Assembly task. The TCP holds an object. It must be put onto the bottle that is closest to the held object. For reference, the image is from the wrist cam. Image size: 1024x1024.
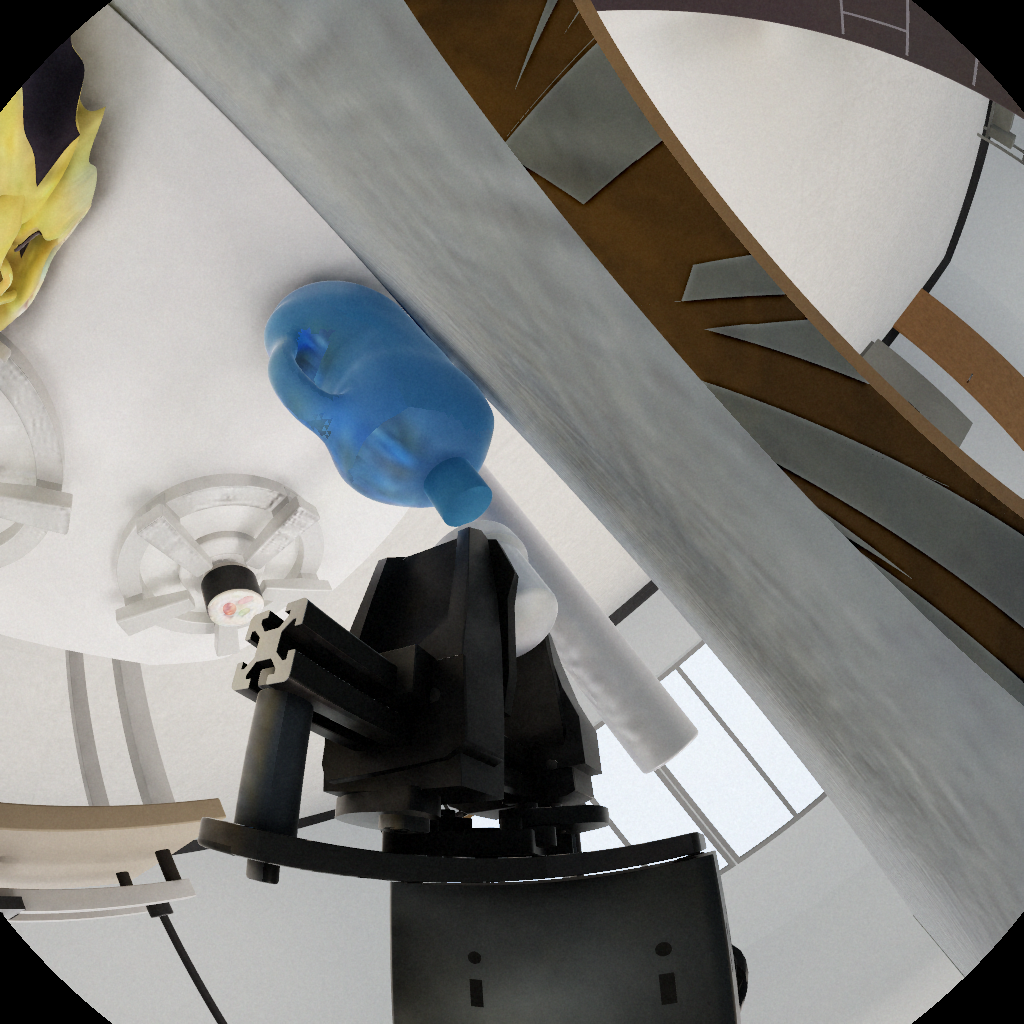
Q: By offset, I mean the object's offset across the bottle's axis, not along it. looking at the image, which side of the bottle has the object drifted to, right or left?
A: left
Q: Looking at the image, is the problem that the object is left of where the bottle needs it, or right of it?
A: It's left of it.
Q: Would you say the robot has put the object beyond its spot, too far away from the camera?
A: No
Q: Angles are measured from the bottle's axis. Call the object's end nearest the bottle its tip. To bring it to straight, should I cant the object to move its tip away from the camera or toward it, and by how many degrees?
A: Tip toward the camera, 20.5°
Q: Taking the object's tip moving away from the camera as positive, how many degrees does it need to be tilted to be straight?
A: -20.5°
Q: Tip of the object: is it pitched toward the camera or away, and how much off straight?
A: Away, 20.5°
